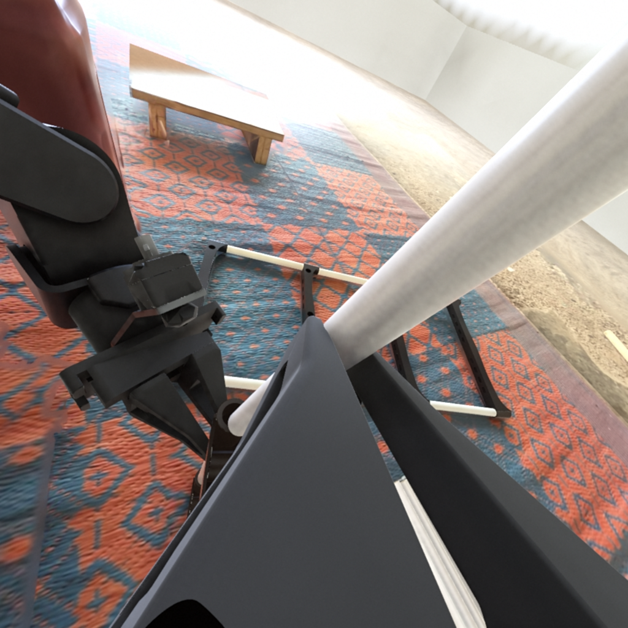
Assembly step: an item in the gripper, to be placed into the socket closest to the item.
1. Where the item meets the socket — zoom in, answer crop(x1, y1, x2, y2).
crop(180, 380, 280, 480)
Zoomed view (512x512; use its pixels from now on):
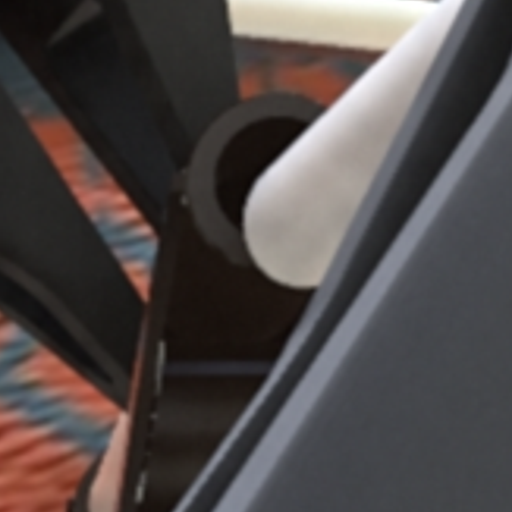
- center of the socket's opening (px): [277, 176]
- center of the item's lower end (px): [308, 218]
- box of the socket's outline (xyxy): [213, 115, 339, 240]
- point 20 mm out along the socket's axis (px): [311, 105]
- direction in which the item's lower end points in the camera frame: [-0.45, 0.49, 0.75]
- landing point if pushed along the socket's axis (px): [303, 228]
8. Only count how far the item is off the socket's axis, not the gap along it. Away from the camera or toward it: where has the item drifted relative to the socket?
Toward it
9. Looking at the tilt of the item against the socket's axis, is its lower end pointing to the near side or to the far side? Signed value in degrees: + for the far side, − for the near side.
5
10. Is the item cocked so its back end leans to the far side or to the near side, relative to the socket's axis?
near side
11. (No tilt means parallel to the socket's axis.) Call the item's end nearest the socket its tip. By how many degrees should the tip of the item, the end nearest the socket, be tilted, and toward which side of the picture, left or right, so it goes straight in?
7° to the right
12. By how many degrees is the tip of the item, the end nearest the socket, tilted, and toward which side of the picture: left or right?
7° to the left
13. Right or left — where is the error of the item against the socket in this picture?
Right
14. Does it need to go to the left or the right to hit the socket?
left
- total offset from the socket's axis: 0.62 cm
